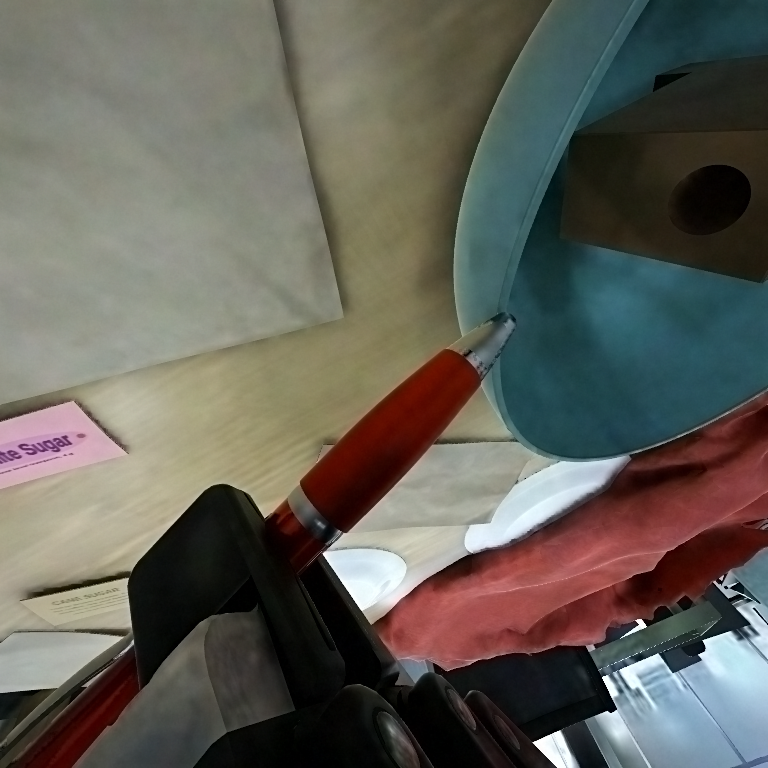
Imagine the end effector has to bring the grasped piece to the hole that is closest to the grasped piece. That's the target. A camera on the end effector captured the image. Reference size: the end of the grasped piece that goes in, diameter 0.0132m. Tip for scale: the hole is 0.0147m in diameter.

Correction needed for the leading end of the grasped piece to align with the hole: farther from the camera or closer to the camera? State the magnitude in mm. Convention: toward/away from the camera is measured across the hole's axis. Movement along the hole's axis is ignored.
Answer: Closer, 5 mm
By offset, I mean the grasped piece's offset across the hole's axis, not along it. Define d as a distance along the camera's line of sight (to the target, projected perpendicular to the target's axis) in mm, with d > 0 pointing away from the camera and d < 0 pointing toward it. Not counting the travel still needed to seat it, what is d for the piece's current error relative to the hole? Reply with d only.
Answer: 5
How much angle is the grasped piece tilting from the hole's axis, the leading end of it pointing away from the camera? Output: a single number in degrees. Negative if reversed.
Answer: -3
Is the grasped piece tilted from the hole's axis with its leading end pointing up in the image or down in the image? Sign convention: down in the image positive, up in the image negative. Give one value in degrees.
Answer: -12
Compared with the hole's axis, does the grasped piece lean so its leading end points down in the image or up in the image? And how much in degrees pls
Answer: Up, 12 deg
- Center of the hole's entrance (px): (705, 202)
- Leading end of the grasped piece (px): (509, 318)
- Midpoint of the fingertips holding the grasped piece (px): (225, 537)
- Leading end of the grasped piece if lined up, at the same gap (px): (528, 315)
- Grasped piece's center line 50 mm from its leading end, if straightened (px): (296, 454)
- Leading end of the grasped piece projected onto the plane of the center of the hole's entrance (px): (677, 211)
